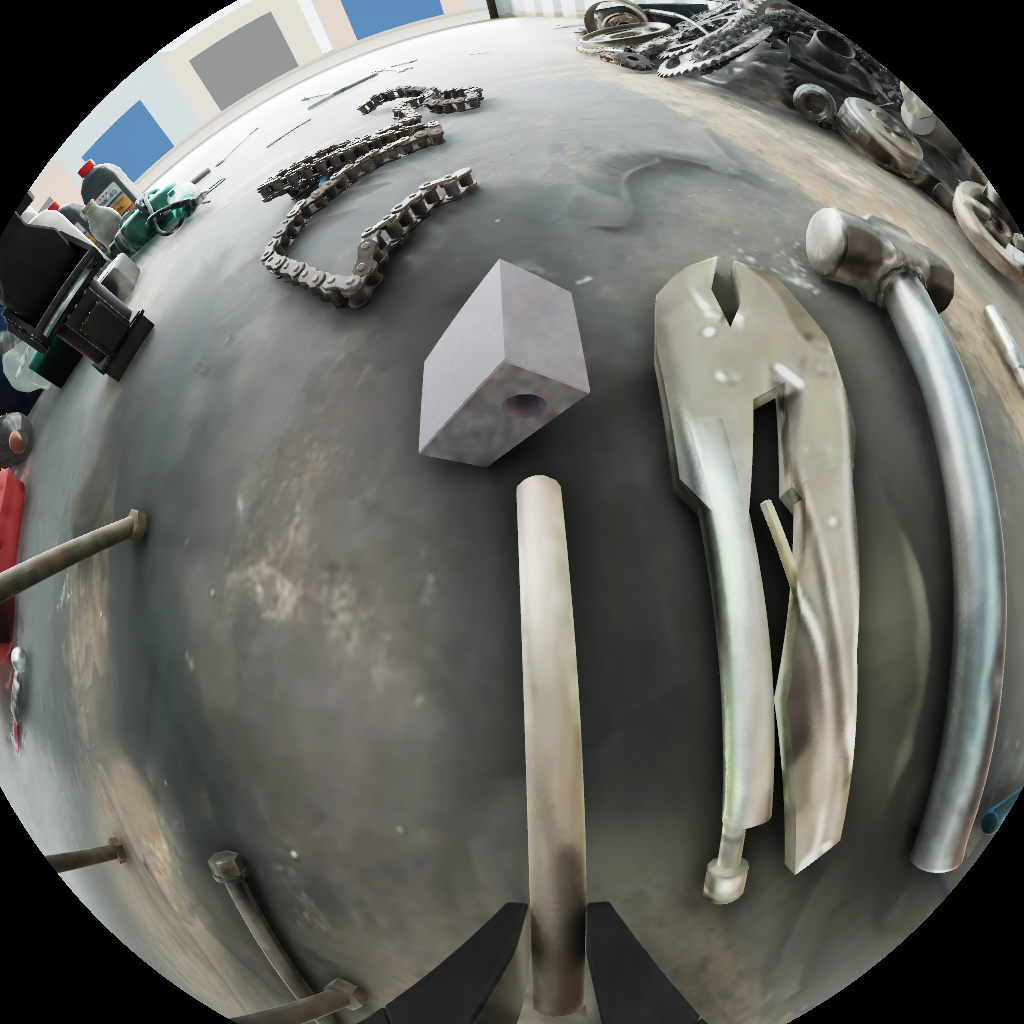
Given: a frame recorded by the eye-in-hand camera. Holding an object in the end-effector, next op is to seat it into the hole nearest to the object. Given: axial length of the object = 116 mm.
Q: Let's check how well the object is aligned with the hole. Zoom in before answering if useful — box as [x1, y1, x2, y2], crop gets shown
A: [320, 290, 670, 640]
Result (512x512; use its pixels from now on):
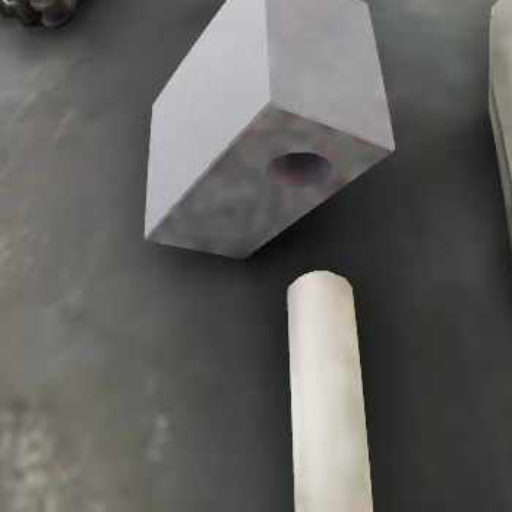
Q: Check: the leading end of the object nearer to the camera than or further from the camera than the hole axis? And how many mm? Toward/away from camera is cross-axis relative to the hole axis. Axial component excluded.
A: 2.5 mm further
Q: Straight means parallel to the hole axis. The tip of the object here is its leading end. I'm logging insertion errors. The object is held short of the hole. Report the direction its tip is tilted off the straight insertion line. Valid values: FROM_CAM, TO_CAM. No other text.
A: FROM_CAM
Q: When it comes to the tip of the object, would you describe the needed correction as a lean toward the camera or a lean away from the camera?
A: Toward
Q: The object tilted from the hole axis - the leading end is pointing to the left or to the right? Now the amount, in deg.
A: 0 degrees
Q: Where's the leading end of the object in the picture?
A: [319, 285]
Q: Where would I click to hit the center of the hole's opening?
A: [298, 171]
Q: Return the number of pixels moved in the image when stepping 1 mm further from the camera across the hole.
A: 3.2
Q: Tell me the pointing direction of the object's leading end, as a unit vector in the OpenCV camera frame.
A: [-0.03, -0.86, 0.51]
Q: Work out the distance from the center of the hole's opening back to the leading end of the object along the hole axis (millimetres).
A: 19.5
